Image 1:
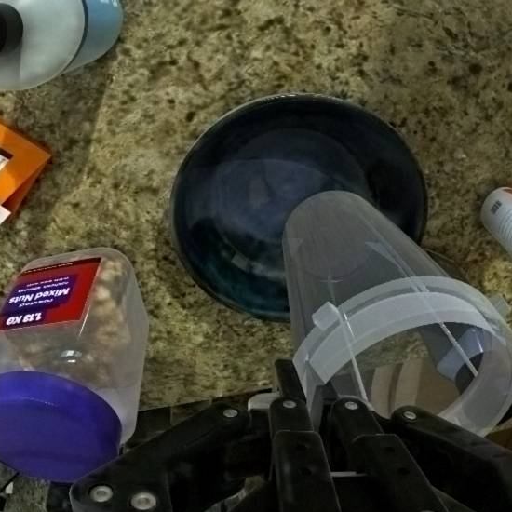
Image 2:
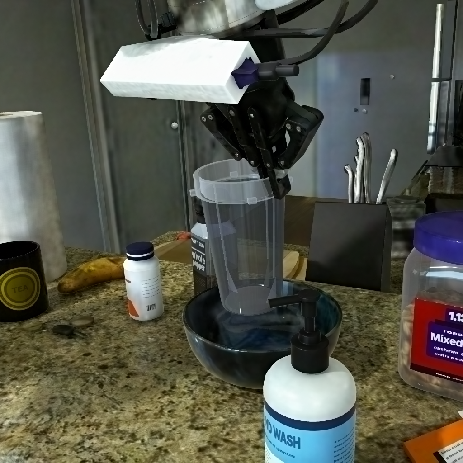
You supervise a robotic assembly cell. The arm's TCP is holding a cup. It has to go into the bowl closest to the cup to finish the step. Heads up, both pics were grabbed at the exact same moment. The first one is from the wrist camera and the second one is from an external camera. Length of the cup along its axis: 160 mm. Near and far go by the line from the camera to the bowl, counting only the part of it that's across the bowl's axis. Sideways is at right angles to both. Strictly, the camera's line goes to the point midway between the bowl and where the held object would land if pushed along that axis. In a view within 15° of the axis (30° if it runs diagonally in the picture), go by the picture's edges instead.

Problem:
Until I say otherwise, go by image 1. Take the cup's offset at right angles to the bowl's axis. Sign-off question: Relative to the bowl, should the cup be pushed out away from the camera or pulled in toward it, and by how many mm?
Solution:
In toward the camera, 15.9 mm
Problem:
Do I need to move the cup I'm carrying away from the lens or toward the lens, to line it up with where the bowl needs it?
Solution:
I need to move it toward the lens.
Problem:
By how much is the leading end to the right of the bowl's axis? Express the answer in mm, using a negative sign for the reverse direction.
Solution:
+13.5
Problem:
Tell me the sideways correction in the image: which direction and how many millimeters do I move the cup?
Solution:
Left, 13.5 mm
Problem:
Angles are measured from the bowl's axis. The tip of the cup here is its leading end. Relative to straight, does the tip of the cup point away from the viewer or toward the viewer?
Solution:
away
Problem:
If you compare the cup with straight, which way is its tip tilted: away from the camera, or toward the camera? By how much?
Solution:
Away from the camera, 5 degrees
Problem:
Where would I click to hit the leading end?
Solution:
[332, 237]
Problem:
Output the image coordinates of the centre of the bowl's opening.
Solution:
[305, 224]
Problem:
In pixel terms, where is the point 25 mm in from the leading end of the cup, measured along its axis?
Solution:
[341, 254]
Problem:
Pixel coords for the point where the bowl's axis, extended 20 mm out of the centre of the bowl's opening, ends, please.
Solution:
[311, 239]
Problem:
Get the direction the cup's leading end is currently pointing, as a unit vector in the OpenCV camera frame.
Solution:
[0.00, -0.66, 0.75]
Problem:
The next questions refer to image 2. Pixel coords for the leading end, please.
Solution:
[251, 300]
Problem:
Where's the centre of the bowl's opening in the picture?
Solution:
[260, 309]
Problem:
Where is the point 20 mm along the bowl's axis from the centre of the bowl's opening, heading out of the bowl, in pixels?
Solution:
[260, 293]
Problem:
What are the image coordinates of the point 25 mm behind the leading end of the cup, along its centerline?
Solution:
[250, 281]
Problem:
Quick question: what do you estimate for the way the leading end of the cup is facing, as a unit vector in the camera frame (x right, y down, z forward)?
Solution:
[0.09, 0.92, 0.38]
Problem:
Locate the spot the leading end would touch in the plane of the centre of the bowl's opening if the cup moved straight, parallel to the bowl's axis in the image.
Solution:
[251, 303]
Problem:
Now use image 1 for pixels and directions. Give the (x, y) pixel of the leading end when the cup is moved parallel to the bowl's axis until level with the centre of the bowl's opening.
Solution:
[331, 235]
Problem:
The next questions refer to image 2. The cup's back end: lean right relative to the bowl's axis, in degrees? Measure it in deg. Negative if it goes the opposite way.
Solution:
-2
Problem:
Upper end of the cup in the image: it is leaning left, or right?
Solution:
left
